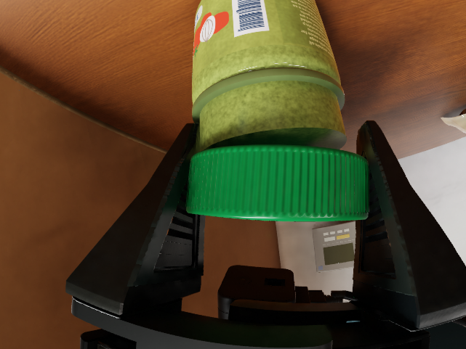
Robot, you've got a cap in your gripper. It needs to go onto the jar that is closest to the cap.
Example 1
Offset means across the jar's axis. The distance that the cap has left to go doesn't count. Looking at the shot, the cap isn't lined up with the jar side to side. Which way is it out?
Right
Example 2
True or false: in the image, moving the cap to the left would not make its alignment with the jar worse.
True
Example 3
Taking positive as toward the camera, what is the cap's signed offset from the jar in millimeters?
+4.2 mm
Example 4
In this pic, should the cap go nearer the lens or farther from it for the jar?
Farther
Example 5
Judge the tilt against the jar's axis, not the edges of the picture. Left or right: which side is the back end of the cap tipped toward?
Left
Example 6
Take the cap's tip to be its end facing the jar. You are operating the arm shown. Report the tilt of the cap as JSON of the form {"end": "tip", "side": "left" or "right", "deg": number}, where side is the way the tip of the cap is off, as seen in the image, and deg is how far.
{"end": "tip", "side": "right", "deg": 8.9}
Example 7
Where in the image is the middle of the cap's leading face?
(279, 169)
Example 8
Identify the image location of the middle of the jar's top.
(274, 155)
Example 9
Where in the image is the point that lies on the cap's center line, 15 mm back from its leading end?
(277, 207)
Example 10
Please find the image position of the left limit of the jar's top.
(201, 162)
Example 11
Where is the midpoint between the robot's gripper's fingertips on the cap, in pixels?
(279, 127)
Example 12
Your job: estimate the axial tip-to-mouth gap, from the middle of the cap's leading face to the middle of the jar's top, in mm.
7.0
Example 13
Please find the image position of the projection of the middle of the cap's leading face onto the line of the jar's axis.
(275, 171)
